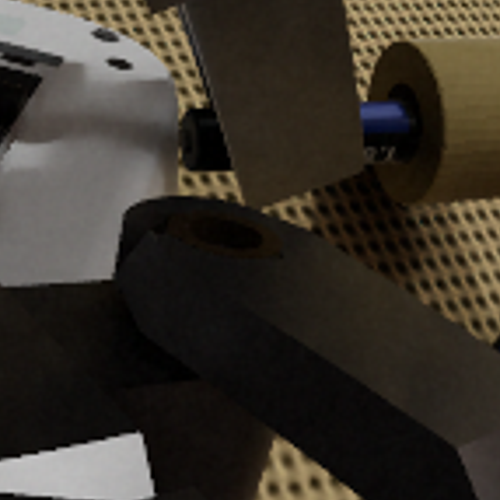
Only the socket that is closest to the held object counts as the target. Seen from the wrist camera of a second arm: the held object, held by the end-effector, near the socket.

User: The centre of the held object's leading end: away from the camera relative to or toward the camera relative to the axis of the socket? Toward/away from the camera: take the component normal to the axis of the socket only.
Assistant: toward
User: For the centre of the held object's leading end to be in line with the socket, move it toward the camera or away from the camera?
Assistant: away
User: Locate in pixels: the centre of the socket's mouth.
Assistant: [402, 122]
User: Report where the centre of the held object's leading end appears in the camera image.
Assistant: [404, 131]
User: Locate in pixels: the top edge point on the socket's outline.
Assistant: [400, 82]
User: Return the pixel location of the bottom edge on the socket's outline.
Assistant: [404, 163]
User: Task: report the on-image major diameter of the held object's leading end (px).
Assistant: 62 px
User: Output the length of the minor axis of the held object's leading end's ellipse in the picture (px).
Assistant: 29 px
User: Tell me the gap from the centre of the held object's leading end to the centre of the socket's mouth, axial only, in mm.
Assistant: 2 mm
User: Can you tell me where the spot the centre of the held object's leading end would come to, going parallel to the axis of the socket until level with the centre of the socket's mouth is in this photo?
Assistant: [414, 130]
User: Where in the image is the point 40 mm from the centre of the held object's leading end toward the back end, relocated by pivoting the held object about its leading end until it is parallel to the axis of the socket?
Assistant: [205, 142]
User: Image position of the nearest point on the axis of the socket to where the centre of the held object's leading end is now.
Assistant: [393, 123]
